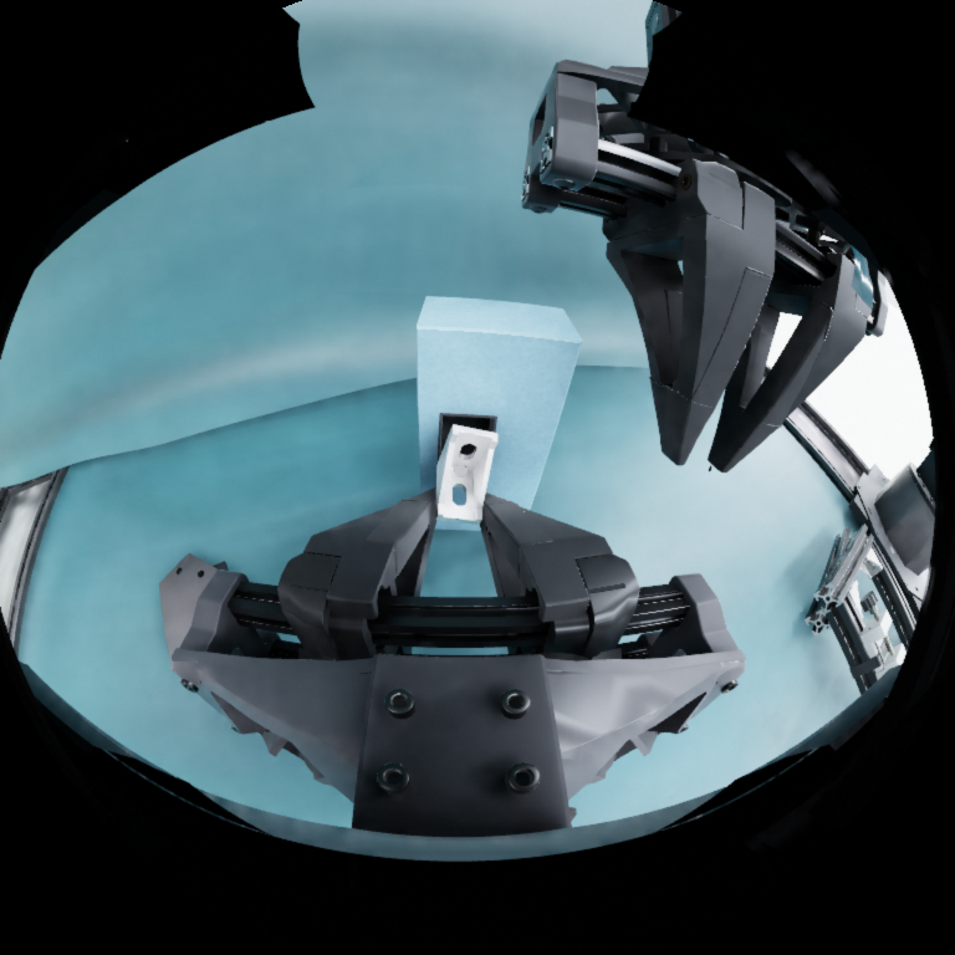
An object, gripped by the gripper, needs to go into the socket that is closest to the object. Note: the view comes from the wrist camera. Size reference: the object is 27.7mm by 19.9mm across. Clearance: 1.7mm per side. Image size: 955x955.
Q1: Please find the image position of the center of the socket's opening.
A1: [465, 444]

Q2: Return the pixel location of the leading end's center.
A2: [466, 449]

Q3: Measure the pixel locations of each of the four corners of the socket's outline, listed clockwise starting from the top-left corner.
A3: [440, 415], [496, 418], [488, 469], [439, 467]

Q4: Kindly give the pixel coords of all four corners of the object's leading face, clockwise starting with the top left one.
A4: [451, 423], [499, 432], [479, 471], [437, 464]

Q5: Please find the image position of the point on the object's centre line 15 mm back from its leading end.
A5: [466, 478]

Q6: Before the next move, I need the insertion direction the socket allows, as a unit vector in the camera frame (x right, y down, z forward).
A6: [-0.02, -0.75, 0.67]

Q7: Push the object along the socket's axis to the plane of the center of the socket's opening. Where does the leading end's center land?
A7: [466, 440]

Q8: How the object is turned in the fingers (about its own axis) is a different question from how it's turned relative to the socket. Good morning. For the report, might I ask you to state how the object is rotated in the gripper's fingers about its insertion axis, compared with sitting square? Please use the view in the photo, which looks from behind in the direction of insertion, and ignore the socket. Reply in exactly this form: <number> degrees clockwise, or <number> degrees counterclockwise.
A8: 13.9 degrees clockwise

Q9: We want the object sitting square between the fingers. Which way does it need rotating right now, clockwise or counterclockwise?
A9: It needs rotating counterclockwise, by 13.9°.

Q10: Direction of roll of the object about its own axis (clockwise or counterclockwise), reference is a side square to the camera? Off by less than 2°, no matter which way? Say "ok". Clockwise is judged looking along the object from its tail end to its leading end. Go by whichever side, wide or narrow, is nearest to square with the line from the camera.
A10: clockwise

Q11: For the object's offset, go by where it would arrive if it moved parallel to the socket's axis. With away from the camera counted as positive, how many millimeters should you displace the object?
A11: 2.6 mm

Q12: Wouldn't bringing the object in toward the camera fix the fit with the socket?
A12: No

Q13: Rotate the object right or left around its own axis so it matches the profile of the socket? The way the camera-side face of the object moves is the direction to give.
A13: left

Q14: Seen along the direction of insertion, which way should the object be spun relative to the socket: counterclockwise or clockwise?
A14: It should be spun counterclockwise.

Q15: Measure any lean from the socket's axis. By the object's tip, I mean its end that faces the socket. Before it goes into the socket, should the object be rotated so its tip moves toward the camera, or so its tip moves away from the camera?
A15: It should be rotated so its tip moves away from the camera.
